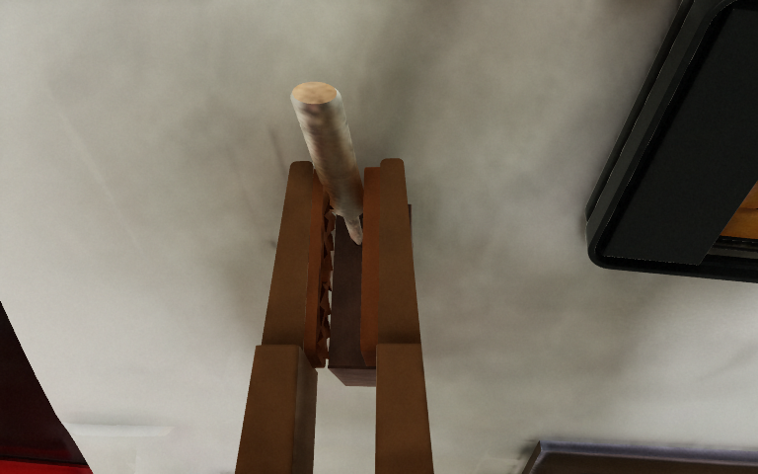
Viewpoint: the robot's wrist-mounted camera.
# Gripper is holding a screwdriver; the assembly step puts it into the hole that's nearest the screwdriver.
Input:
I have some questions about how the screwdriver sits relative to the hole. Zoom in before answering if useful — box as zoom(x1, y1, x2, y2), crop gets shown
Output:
zoom(290, 180, 440, 330)
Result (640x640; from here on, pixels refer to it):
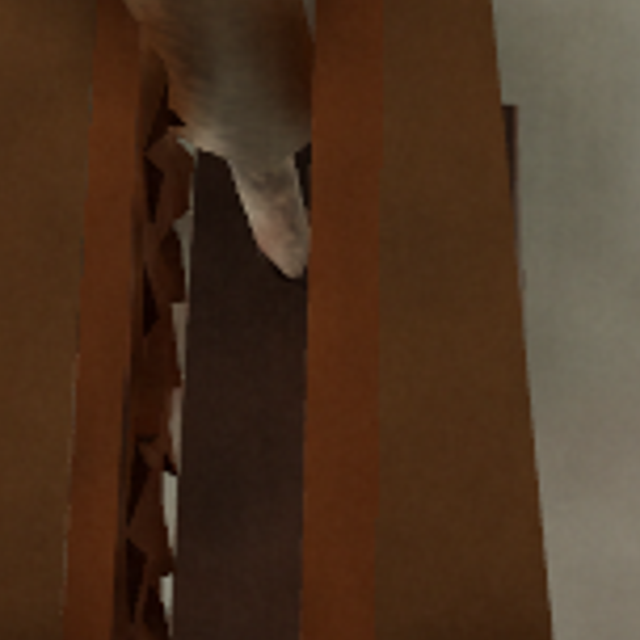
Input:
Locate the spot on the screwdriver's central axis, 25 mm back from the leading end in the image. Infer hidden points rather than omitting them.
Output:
(229, 55)
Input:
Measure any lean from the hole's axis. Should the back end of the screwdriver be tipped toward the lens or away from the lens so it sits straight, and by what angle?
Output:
Toward the lens, 6°
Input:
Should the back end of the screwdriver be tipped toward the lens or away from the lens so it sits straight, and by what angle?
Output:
Toward the lens, 6°
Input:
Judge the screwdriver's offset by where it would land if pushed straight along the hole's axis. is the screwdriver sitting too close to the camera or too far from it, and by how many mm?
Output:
too close to the camera, 3.5 mm
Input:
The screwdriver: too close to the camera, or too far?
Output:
Too close
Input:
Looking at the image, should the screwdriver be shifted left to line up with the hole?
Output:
No
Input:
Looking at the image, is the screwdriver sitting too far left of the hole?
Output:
Yes
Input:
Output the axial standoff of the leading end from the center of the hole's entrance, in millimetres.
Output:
8.4 mm
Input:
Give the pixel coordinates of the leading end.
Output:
(293, 271)
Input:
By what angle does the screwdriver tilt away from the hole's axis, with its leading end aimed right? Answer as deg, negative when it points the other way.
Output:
0
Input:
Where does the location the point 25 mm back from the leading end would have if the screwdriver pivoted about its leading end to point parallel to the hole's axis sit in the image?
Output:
(246, 103)
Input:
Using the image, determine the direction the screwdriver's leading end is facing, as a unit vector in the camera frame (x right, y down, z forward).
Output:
[0.09, 0.39, 0.92]
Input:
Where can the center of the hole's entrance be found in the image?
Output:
(324, 249)
